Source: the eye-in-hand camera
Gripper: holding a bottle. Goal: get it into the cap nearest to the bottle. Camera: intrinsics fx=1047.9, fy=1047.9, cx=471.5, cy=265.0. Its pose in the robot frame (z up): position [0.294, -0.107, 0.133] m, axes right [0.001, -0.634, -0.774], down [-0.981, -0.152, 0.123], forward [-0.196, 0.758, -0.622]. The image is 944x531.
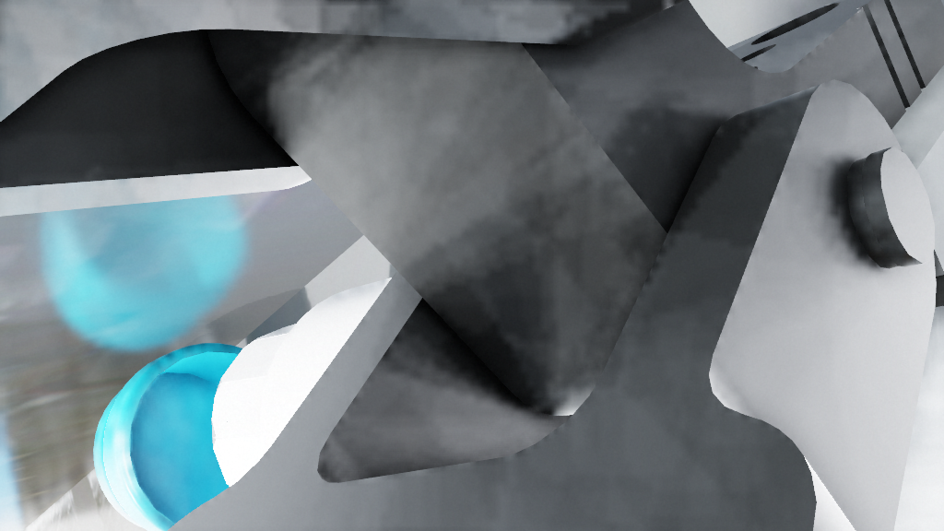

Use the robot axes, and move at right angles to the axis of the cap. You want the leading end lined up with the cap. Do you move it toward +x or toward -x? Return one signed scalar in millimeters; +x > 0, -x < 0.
-0.2

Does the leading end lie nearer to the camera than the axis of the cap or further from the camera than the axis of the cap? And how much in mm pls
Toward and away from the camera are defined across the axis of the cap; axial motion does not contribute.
further, 0.3 mm

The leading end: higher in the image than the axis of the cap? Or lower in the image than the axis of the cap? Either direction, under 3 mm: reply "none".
none

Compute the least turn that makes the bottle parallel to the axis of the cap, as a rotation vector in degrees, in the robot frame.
[0, 0, 3]

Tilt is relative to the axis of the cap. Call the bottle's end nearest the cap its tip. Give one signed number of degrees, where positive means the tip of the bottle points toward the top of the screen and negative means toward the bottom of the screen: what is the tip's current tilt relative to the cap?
3

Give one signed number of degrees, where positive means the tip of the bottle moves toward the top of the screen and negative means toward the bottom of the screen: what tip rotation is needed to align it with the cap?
-3

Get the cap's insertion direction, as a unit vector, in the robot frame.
[-0.36, 0.93, 0.00]
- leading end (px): (303, 423)
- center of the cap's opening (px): (219, 441)
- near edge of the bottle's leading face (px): (210, 441)
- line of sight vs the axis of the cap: 23°
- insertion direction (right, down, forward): [-0.59, 0.21, 0.78]
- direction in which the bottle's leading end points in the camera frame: [-0.60, 0.15, 0.79]
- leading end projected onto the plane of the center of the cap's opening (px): (220, 439)
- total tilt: 3°
